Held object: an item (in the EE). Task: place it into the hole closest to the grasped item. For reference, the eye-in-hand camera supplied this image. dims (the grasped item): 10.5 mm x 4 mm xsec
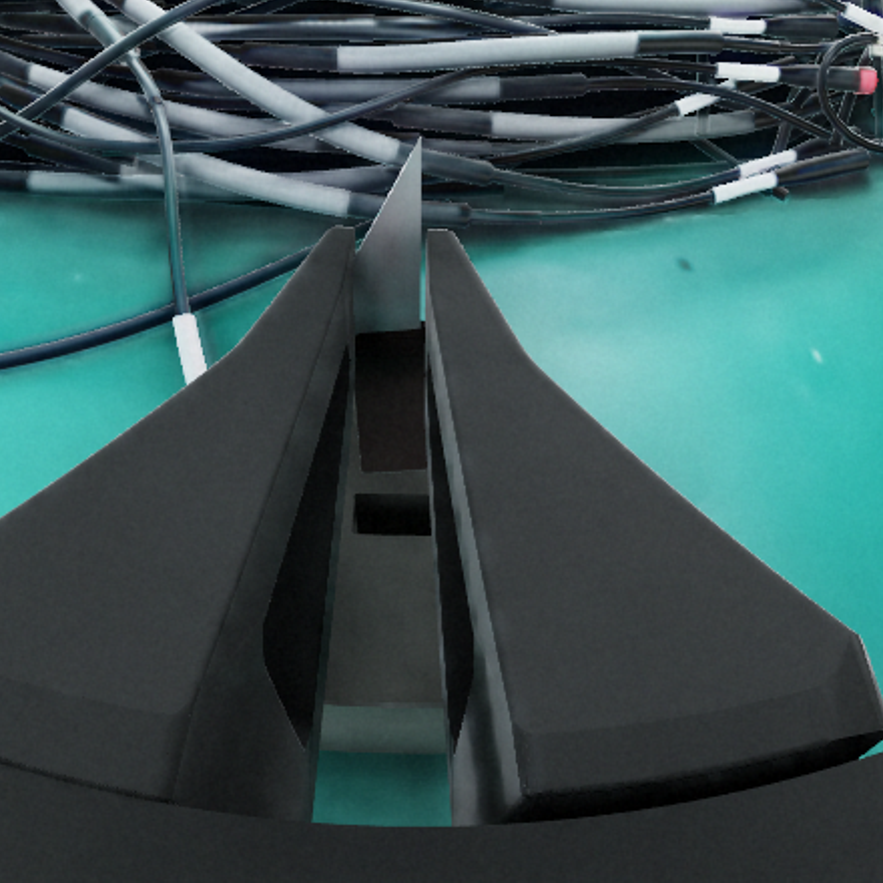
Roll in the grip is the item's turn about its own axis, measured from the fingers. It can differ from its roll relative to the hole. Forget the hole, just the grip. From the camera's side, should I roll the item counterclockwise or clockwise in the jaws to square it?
clockwise
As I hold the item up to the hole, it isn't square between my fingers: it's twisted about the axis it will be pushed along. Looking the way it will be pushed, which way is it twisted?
Counterclockwise
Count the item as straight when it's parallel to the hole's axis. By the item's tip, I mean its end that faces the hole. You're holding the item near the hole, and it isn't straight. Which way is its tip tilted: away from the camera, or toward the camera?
toward
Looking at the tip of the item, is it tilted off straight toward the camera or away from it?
Toward
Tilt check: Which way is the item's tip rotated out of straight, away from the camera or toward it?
The tip is rotated 3° toward the camera.
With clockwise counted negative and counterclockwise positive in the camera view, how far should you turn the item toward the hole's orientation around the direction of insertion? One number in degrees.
-6°
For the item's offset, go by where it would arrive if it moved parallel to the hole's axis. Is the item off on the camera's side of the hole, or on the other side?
the other side
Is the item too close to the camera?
No.
